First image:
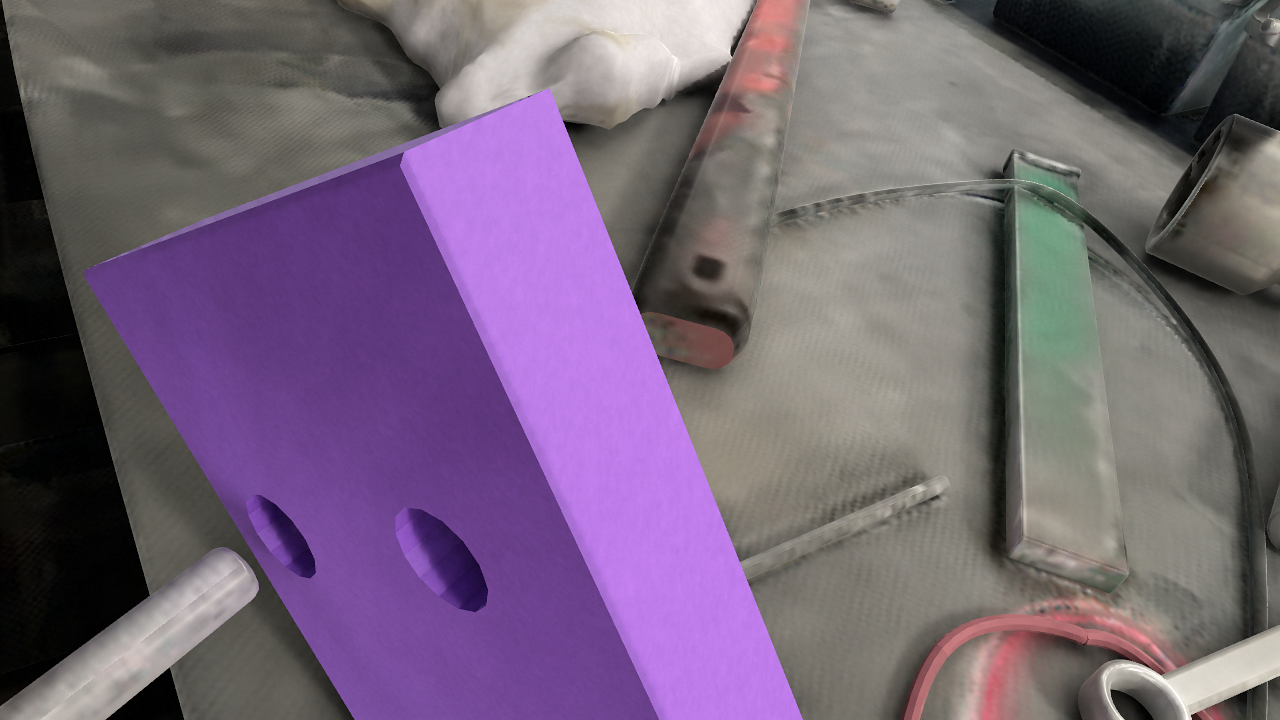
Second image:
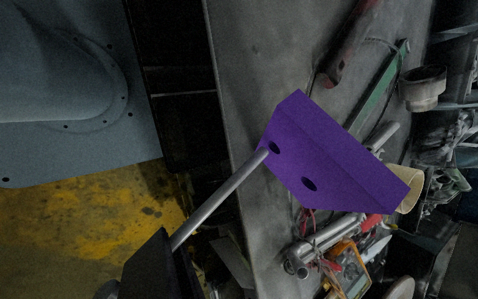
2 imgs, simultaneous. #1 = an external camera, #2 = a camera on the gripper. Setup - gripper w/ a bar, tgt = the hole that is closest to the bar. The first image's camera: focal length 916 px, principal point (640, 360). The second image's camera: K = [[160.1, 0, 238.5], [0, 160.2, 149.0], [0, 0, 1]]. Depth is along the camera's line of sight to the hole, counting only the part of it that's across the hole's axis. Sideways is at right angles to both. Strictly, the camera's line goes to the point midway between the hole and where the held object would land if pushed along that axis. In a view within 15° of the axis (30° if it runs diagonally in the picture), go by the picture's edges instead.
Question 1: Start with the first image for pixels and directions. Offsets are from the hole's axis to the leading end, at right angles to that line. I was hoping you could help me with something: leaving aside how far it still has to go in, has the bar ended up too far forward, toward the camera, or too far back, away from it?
back
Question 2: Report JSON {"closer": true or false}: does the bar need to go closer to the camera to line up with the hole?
{"closer": true}
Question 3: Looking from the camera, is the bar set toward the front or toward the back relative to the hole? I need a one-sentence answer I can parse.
It is set toward the back.
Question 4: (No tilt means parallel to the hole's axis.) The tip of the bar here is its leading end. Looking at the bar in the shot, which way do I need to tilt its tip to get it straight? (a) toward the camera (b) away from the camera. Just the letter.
a
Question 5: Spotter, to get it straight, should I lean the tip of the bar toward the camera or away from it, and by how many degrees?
Toward the camera, 5°
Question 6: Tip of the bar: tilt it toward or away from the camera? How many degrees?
Toward, 5°
